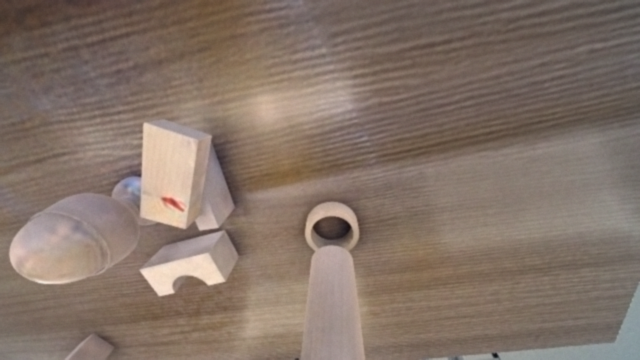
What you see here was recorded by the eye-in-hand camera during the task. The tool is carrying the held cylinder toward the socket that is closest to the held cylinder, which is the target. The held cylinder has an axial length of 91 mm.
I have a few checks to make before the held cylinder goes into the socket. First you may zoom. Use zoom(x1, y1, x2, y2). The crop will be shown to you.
zoom(170, 110, 420, 360)
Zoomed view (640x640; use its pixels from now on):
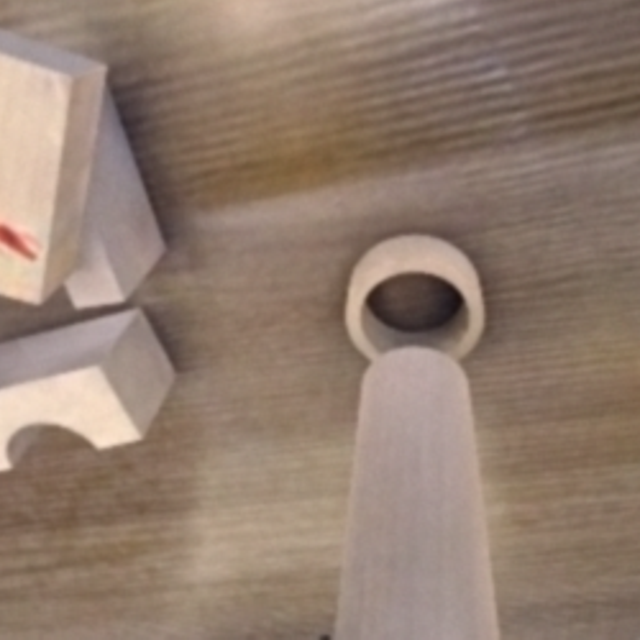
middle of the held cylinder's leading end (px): [415, 389]
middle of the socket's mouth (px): [414, 318]
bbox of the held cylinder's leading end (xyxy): [362, 346, 468, 428]
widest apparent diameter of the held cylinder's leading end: 106 px
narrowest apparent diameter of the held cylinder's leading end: 82 px
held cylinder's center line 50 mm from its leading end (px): [415, 564]
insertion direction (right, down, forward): [0.04, -0.38, 0.92]
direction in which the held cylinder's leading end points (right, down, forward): [0.05, -0.40, 0.92]
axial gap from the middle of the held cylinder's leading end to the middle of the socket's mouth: 14.7 mm
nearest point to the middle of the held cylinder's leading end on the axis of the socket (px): [415, 350]
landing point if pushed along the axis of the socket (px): [414, 355]
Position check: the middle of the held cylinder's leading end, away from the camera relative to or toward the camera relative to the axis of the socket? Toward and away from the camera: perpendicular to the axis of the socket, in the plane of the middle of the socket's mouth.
away
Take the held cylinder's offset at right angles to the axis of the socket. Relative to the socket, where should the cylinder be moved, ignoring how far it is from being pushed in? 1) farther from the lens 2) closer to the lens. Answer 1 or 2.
2
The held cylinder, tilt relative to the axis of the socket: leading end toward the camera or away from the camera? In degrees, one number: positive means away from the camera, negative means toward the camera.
-1.1
